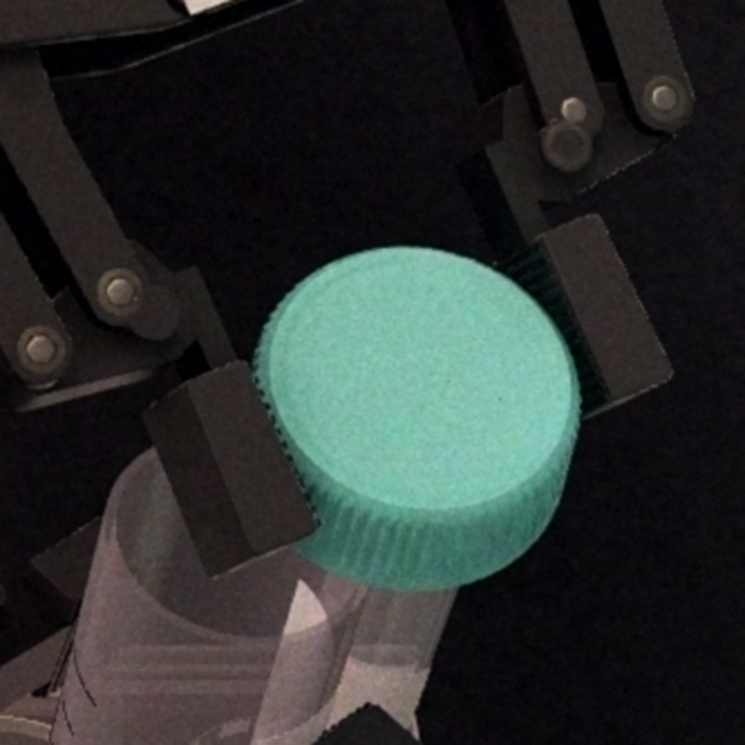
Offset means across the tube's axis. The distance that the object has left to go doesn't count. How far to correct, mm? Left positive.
13.1 mm
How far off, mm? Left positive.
-13.1 mm
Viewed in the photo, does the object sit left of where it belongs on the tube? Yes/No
No
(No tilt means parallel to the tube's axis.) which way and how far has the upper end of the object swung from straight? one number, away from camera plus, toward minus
-9°
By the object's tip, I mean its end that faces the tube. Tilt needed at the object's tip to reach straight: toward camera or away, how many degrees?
Toward, 9°
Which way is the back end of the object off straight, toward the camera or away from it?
Toward the camera, by 9°.
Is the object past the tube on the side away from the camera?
Yes
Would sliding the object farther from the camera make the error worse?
Yes
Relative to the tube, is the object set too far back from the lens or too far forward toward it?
Too far back from the lens, 12.2 mm.
